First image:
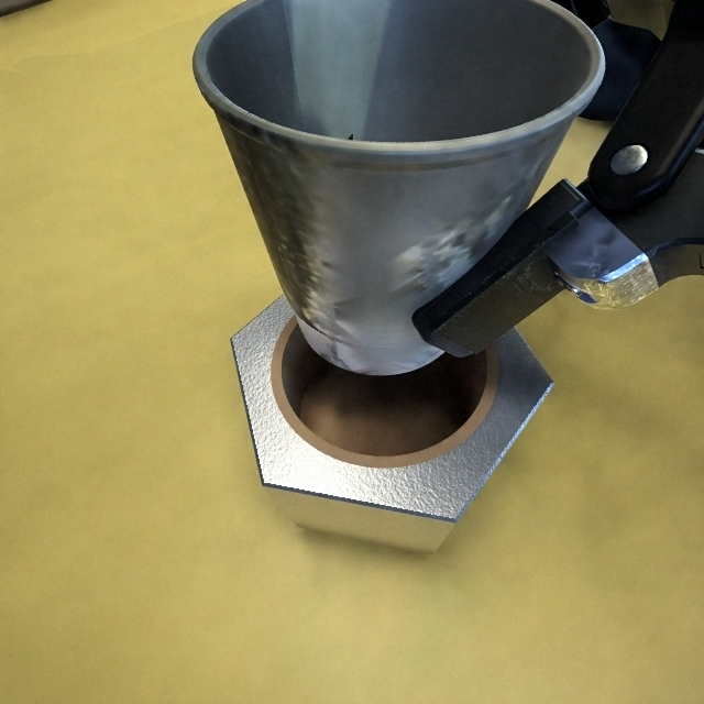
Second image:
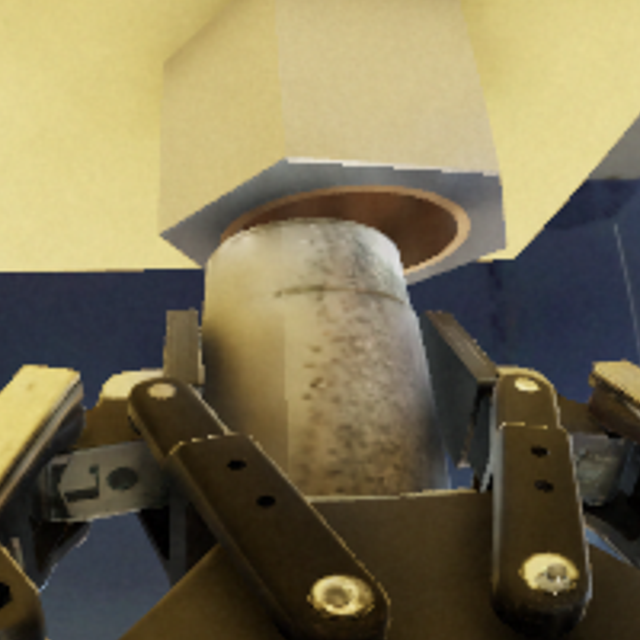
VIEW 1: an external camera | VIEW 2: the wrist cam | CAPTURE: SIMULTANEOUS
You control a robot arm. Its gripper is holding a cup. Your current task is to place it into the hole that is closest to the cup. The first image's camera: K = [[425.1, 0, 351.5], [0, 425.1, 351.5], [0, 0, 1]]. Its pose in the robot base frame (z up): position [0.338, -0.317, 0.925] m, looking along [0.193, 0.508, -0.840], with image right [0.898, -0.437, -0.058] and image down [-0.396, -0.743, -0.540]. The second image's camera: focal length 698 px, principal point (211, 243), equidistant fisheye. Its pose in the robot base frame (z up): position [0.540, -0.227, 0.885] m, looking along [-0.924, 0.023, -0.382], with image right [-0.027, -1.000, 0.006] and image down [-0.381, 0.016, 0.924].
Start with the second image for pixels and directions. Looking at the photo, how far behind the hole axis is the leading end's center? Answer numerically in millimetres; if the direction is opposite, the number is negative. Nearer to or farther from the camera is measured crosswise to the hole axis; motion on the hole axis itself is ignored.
-7.0
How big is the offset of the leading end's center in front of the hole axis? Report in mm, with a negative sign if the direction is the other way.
7.0
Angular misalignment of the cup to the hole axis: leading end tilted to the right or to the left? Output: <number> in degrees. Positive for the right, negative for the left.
-1
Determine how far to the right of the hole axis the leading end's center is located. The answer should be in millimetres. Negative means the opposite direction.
-11.4
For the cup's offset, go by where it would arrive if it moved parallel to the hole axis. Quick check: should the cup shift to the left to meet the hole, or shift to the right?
It should shift to the right.
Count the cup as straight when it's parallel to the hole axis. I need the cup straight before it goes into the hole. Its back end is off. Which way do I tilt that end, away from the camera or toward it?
Away from the camera.
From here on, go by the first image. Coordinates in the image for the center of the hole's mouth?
(382, 358)
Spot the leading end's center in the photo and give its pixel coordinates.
(378, 310)
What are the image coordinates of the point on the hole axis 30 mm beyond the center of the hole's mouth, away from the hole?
(383, 293)
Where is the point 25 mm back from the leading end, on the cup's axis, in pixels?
(382, 248)
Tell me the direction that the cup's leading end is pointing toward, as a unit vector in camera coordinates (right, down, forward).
[0.01, 0.56, 0.83]
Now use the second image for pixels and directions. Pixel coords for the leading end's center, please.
(302, 259)
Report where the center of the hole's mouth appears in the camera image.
(345, 243)
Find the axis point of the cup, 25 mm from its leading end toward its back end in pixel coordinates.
(308, 355)
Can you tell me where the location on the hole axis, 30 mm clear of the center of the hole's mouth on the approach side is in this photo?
(353, 354)
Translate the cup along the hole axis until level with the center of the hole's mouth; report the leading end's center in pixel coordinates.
(301, 236)
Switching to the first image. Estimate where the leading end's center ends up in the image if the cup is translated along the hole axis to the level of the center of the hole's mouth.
(378, 323)
